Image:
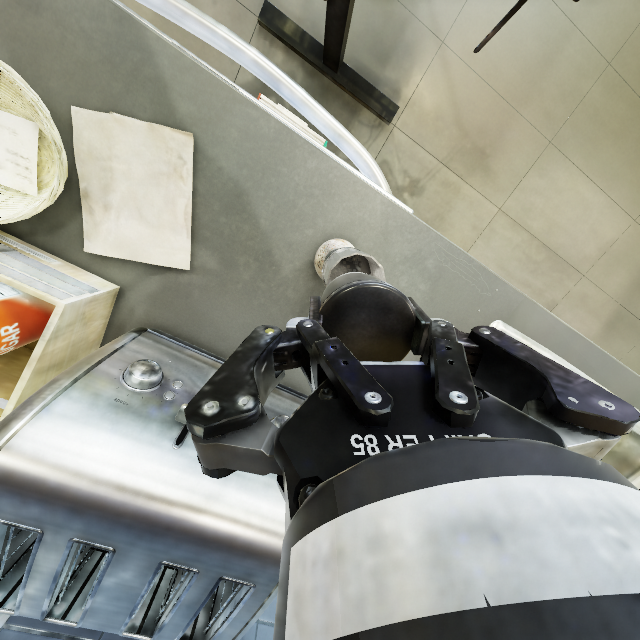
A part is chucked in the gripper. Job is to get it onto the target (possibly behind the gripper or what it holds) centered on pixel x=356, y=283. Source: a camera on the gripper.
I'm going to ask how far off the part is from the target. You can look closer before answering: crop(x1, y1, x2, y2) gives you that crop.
crop(280, 210, 420, 350)
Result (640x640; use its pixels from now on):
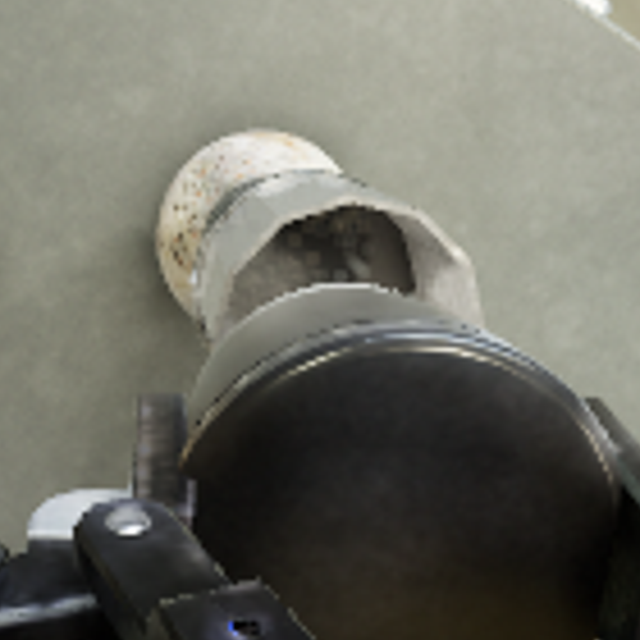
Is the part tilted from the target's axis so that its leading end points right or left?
Right
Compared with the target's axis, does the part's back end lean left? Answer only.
Yes
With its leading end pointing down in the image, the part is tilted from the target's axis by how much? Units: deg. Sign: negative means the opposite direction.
-2.1
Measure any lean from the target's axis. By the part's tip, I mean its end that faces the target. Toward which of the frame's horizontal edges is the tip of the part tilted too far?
Toward the top edge
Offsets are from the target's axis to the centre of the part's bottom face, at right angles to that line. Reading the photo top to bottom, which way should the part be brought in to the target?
Toward the top
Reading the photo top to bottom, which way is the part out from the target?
Toward the bottom
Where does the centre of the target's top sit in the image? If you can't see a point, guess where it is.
(349, 335)
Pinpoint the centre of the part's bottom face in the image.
(336, 433)
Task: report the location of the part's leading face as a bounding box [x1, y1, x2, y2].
[185, 282, 487, 569]
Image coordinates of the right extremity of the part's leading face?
(487, 432)
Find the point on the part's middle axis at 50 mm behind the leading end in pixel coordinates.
(389, 560)
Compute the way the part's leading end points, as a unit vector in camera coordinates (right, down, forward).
[-0.01, -0.38, 0.93]
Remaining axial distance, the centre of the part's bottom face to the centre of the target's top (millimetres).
Can't tell exactly from this far: probably 14 to 36 mm. A closer look would help.
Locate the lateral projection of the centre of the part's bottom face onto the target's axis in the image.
(373, 362)
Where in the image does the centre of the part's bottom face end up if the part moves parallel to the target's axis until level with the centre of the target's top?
(316, 400)
